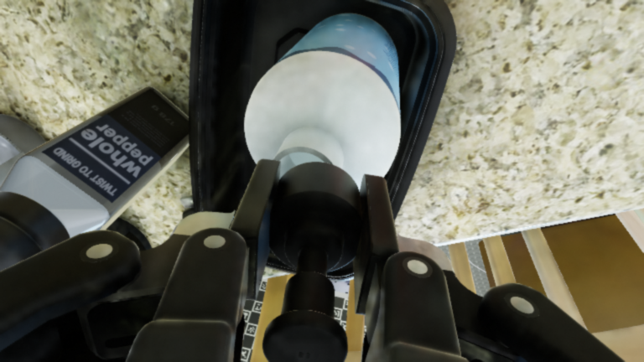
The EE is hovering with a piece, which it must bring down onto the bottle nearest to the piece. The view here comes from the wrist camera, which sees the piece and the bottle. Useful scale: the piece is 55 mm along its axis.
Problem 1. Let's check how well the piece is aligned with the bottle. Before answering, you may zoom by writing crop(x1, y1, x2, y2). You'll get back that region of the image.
crop(180, 52, 490, 362)
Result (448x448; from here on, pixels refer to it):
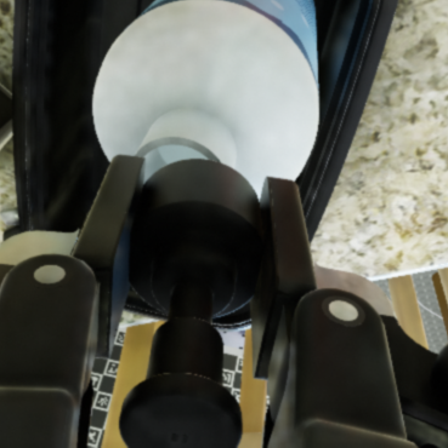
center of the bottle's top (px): (178, 182)
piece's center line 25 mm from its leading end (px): (192, 284)
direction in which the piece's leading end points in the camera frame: [0.03, -0.46, 0.89]
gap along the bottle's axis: 9 mm
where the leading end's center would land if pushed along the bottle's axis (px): (205, 191)
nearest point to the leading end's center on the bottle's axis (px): (169, 203)
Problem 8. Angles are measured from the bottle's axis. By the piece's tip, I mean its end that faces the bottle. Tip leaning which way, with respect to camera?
Away from the camera.
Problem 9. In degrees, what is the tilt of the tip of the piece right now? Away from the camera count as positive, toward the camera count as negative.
+8°
